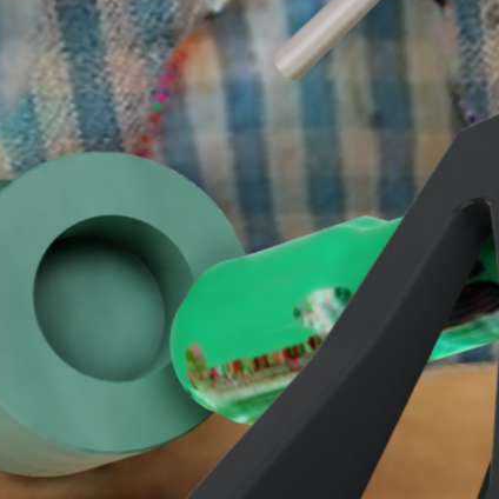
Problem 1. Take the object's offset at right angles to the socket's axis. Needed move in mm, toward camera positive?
9 mm
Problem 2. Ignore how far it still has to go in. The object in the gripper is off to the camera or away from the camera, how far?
Away from the camera, 9 mm.
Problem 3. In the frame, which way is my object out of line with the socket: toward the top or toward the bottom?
bottom
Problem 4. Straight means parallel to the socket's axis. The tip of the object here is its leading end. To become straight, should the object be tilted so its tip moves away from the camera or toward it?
It should be tilted so its tip moves away from the camera.
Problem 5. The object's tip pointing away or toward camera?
toward
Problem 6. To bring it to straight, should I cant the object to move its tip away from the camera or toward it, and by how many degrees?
Tip away from the camera, 12°
